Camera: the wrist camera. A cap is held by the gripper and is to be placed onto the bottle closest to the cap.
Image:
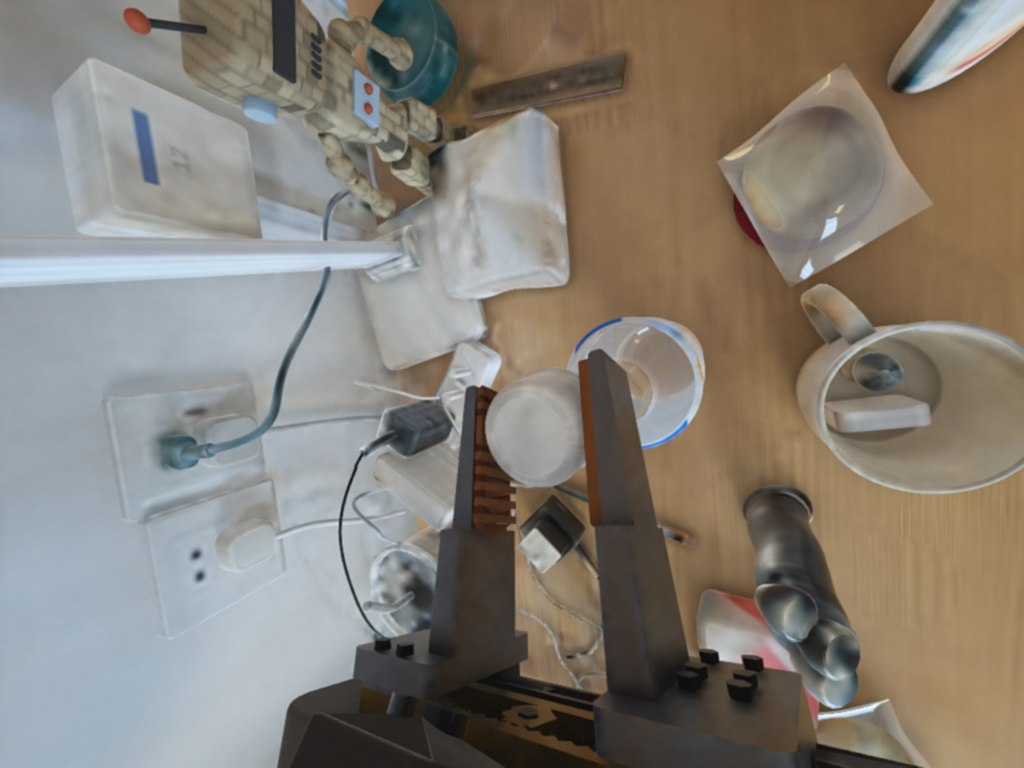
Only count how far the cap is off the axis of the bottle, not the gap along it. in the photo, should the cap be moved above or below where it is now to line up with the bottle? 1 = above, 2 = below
1
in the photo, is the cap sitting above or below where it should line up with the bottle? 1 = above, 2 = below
2
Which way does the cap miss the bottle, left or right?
left
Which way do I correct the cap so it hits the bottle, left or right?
right
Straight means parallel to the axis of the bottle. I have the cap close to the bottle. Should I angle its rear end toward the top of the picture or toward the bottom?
Top
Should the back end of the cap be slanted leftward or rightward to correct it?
It should be slanted rightward.
